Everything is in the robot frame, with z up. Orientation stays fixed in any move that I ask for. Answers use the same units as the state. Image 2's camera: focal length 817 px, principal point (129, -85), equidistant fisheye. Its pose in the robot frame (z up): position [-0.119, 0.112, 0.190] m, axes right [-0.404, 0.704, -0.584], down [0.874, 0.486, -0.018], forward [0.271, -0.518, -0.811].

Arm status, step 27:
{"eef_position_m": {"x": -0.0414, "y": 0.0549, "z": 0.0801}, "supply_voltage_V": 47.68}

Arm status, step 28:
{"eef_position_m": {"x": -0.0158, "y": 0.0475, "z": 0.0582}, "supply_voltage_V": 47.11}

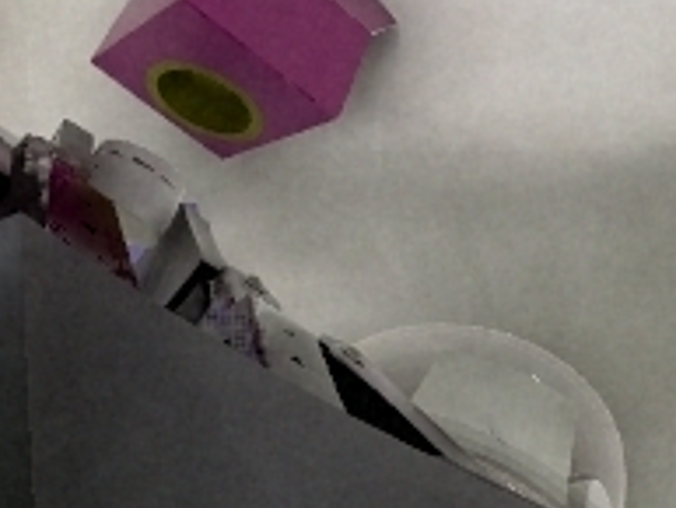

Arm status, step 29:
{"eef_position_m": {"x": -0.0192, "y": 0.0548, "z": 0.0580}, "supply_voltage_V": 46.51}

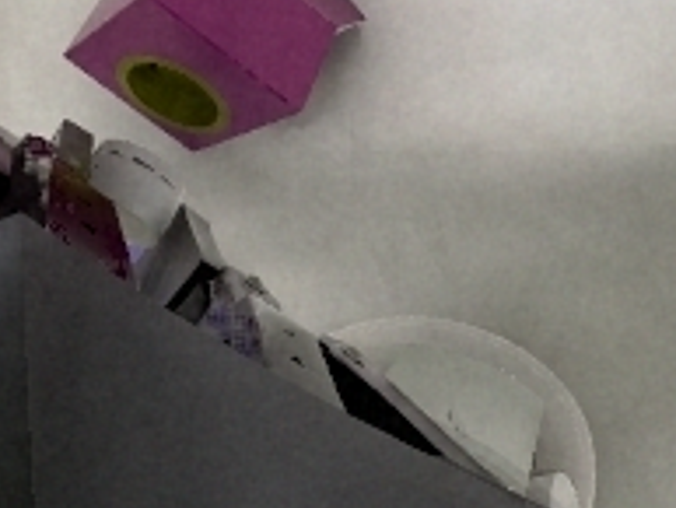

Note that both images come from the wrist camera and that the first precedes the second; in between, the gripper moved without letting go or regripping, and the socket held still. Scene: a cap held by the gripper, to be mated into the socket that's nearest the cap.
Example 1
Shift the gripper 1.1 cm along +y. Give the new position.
{"x": -0.0192, "y": 0.0658, "z": 0.0580}
